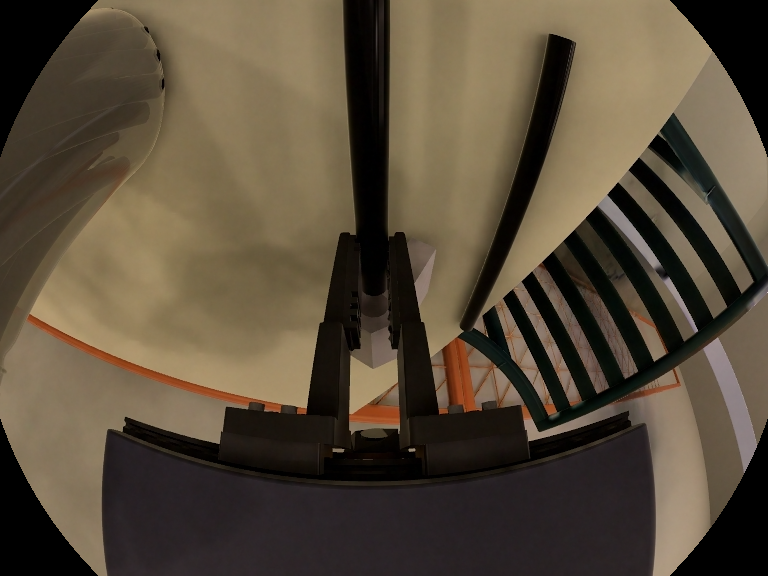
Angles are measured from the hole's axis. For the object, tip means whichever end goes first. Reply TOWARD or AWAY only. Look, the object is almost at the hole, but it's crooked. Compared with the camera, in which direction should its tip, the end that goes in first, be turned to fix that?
AWAY

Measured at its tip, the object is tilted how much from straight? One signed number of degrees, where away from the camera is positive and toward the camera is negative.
-2°

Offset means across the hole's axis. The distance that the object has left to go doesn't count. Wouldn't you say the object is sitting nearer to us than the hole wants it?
No

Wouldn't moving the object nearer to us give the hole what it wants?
Yes

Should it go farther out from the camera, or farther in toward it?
Farther in toward the camera, 4.1 mm.
